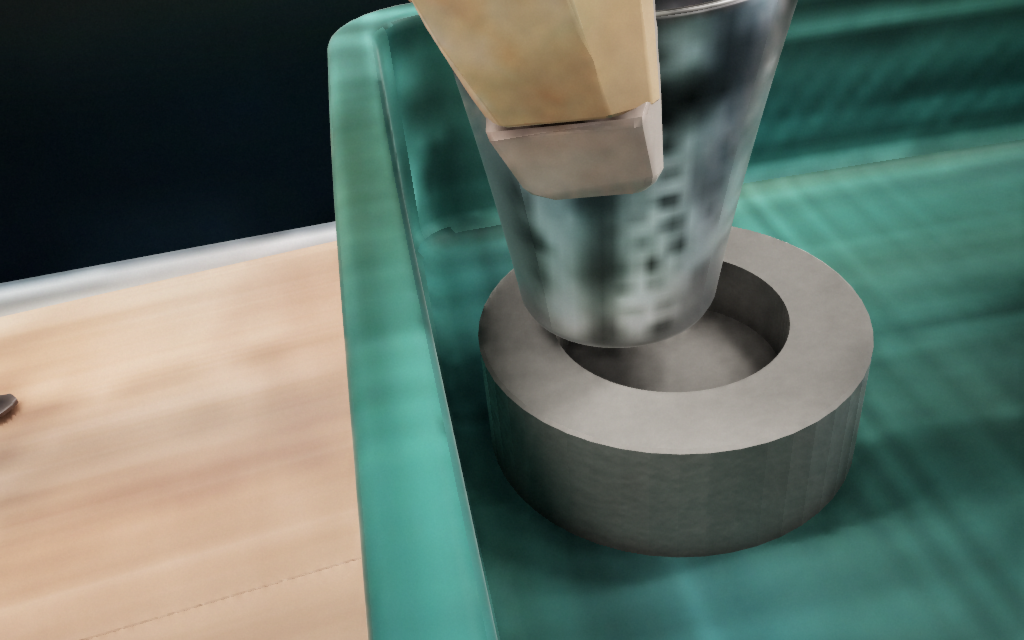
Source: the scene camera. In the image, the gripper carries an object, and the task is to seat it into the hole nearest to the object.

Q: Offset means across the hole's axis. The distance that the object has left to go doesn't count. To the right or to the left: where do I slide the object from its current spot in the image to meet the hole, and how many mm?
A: To the right, 12 mm
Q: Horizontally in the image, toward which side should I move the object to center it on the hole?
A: The right.
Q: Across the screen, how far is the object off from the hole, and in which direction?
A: 12 mm to the left
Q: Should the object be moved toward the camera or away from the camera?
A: toward the camera
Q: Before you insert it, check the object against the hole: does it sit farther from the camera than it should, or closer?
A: Farther
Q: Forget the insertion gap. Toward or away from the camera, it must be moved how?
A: Toward the camera
